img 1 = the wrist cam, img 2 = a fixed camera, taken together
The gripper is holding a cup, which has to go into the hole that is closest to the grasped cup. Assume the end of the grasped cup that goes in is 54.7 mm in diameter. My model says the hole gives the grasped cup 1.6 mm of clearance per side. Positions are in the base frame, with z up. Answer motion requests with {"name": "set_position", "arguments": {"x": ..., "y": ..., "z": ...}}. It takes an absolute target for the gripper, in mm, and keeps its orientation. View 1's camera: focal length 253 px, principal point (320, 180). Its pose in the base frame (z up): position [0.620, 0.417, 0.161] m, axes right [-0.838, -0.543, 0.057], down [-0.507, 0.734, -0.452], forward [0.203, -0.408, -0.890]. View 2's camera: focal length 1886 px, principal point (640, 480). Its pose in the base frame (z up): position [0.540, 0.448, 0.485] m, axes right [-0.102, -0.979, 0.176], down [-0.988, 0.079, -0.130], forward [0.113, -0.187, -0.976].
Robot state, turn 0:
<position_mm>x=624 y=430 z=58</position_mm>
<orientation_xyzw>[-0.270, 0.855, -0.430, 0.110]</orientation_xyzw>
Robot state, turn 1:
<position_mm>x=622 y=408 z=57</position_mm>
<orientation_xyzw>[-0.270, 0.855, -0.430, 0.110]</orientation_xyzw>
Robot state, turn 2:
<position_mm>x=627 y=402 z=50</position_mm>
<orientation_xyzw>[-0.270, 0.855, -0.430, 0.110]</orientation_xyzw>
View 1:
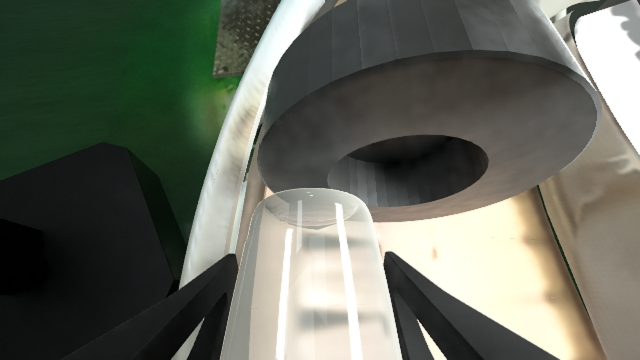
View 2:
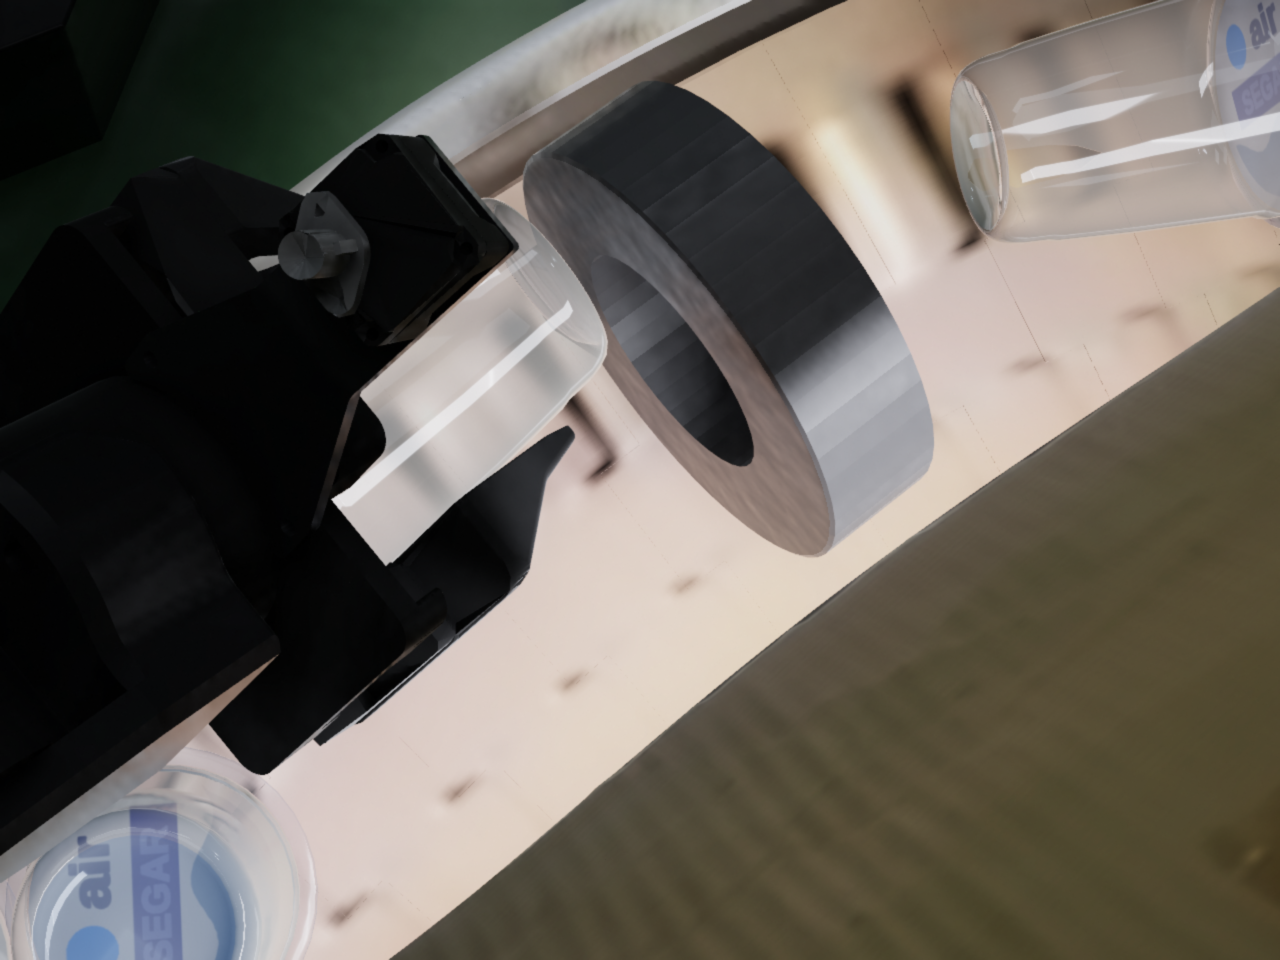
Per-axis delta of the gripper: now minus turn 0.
x=3 y=-28 z=-8

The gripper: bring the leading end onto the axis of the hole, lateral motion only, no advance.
{"name": "set_position", "arguments": {"x": 598, "y": 384, "z": 68}}
